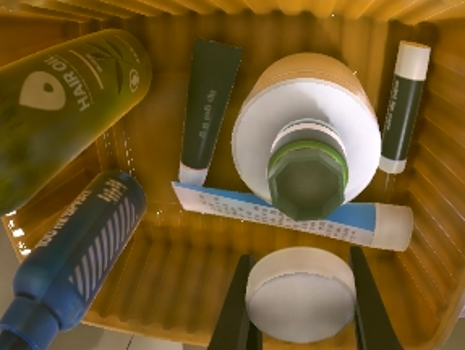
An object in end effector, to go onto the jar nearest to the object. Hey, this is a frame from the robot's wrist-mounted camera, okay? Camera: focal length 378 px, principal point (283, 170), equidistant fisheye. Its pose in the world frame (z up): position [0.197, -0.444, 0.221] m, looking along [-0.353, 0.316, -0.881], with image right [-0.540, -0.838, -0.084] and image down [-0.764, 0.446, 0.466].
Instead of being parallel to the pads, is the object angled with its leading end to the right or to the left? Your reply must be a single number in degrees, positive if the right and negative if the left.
0

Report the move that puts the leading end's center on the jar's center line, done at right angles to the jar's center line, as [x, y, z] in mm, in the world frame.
[13.8, -9.0, 0.0]

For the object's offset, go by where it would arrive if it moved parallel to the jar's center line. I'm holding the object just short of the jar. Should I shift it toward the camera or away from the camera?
I should shift it toward the camera.

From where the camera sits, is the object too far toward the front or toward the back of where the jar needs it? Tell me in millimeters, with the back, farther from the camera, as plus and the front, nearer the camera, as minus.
+17 mm

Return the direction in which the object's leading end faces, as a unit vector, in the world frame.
[-0.01, 0.06, -1.00]

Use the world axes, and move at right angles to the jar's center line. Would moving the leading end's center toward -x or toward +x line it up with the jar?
+x

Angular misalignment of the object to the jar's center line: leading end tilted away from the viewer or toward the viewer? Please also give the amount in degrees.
2° away
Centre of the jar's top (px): (306, 191)
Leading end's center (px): (301, 287)
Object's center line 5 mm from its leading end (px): (301, 299)
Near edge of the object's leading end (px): (304, 244)
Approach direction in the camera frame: [0.08, -0.47, 0.88]
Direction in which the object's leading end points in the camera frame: [0.04, -0.43, 0.90]
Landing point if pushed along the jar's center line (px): (305, 230)
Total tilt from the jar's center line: 3°
